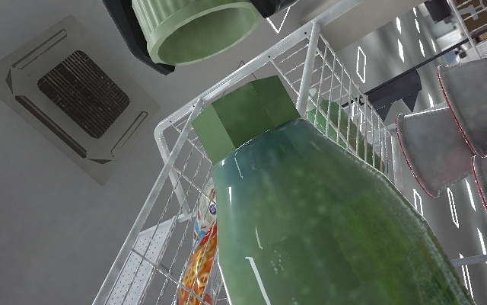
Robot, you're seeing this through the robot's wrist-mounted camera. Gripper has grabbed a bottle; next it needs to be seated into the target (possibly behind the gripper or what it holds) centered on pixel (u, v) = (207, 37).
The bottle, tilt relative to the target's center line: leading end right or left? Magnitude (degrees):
5° left
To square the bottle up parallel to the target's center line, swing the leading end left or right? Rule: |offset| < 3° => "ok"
right
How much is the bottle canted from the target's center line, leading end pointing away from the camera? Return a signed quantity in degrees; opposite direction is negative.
2
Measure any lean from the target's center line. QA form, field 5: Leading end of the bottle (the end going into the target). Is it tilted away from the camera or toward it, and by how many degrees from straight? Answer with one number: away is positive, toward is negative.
2°
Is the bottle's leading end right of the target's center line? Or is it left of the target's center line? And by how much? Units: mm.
0 mm
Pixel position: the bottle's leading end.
[235, 102]
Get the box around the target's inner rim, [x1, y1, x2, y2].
[157, 5, 255, 62]
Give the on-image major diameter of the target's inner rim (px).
105
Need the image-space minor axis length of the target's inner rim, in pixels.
40
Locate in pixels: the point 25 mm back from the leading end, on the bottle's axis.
[281, 185]
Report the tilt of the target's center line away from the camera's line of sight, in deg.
69
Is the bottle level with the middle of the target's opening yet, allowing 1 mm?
no
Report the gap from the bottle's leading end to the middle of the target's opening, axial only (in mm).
19
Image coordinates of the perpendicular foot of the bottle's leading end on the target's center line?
[235, 102]
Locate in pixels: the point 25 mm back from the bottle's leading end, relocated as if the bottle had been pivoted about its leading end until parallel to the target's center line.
[273, 189]
